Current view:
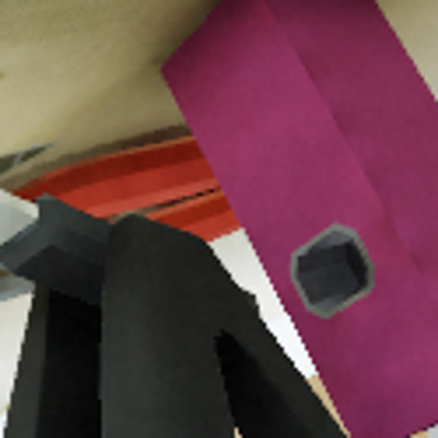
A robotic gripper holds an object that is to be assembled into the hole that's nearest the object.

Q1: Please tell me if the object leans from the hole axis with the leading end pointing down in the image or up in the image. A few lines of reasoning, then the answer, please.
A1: Leading end at (237, 323)
30 mm back along its center line: (72, 252)
If it were straight, that would be at (53, 388)
The difference has a component of 121.0 px up in the image
At about 9.38 px/mm, that's 121.0 / 9.38 = 12.9 mm
Its rear end leans asin(12.9 / 30) = 25° that way, so its leading end points down in the image
Answer: down
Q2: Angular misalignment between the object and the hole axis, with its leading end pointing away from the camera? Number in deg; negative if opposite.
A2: 14
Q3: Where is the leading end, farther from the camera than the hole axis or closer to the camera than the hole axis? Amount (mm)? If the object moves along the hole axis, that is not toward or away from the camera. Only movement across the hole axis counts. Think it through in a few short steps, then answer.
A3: Leading end at (237, 323), hole at (330, 271)
Gap along the axis ≈ 20.3 mm
Pushed straight in, it lands at (327, 291)
Its miss has a component of 9.2 px farther from the camera
Scale that way ≈ 5.3 px/mm
Offset = 9.2 / 5.3 = 1.7 mm
Answer: farther, 1.7 mm
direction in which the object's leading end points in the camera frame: [0.57, 0.26, 0.78]
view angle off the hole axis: 38°
